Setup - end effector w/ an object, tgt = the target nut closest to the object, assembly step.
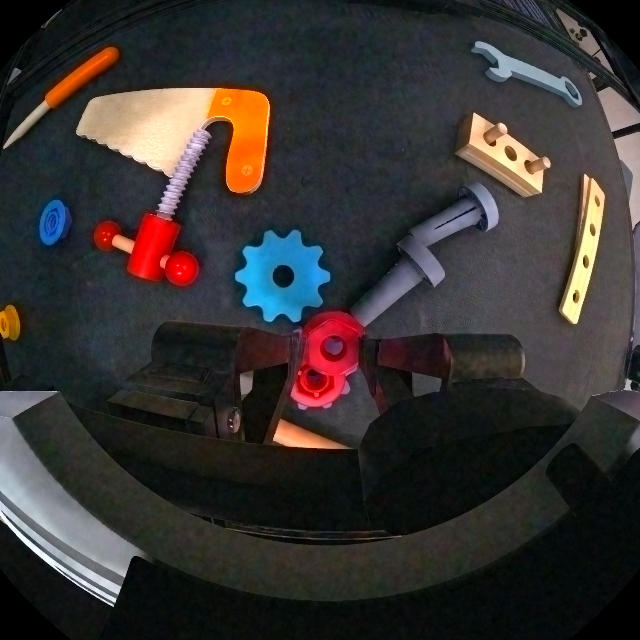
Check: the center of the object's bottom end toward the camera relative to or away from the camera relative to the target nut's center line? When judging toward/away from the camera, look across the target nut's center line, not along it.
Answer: Toward
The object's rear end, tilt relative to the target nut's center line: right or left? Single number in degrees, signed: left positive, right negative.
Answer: 5.0
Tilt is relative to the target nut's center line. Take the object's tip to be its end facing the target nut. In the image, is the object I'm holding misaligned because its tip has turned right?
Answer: Yes
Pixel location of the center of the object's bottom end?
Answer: [333, 343]
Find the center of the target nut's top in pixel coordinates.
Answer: [315, 379]
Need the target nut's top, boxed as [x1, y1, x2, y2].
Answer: [283, 349, 346, 407]
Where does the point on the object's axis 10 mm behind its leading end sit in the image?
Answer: [333, 347]
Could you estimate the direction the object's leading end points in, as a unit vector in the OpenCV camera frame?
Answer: [0.04, -0.10, 0.99]
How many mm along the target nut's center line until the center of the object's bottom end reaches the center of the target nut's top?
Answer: 4.5 mm
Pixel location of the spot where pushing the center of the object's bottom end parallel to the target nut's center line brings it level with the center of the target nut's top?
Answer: [332, 341]
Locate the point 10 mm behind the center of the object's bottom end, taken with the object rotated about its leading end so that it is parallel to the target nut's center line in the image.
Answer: [335, 348]
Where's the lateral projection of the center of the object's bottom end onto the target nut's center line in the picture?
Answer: [315, 382]
